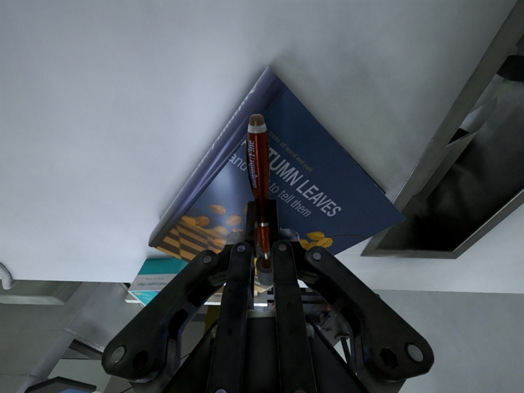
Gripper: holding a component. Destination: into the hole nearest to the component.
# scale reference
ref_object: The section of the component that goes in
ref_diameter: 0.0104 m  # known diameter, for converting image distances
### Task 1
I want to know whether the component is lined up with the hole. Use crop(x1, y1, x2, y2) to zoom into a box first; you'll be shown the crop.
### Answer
crop(230, 200, 330, 300)
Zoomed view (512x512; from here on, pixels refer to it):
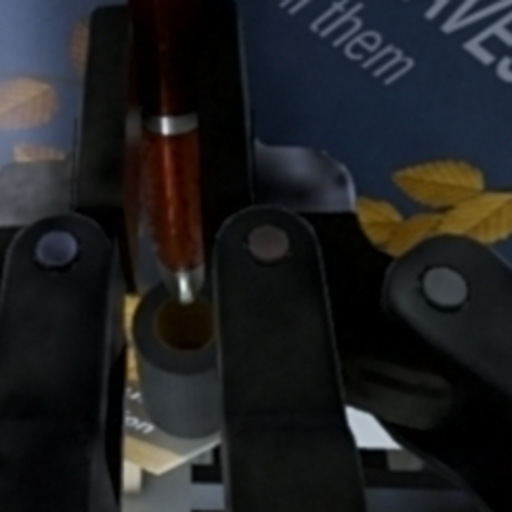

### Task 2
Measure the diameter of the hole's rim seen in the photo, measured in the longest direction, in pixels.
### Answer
61 px

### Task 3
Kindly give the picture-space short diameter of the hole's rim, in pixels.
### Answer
54 px

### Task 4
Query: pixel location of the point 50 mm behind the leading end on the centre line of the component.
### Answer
(171,120)

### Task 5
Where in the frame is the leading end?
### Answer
(184,296)

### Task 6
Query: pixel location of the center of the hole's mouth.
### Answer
(186,323)

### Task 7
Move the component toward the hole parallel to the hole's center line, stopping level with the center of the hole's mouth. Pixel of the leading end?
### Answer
(185,304)

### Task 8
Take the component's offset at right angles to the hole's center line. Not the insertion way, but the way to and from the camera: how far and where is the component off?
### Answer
4.1 mm too far from the camera

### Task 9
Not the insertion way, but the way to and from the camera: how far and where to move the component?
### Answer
4.1 mm closer to the camera

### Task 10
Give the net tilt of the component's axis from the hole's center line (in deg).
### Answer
0°
